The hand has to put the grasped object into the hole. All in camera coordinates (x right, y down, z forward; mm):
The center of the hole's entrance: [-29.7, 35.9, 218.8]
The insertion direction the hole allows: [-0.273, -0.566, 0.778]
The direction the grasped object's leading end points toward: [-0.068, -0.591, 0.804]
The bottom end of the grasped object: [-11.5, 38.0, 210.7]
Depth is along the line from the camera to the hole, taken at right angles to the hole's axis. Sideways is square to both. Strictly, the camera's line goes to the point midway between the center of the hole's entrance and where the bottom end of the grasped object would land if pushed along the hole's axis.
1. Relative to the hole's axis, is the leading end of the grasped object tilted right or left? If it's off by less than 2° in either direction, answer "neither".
right
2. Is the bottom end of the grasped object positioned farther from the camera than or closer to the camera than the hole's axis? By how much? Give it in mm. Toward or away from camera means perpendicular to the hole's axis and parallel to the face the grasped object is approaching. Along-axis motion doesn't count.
0.9 mm closer
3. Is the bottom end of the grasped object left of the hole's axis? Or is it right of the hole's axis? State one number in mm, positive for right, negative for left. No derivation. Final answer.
15.7
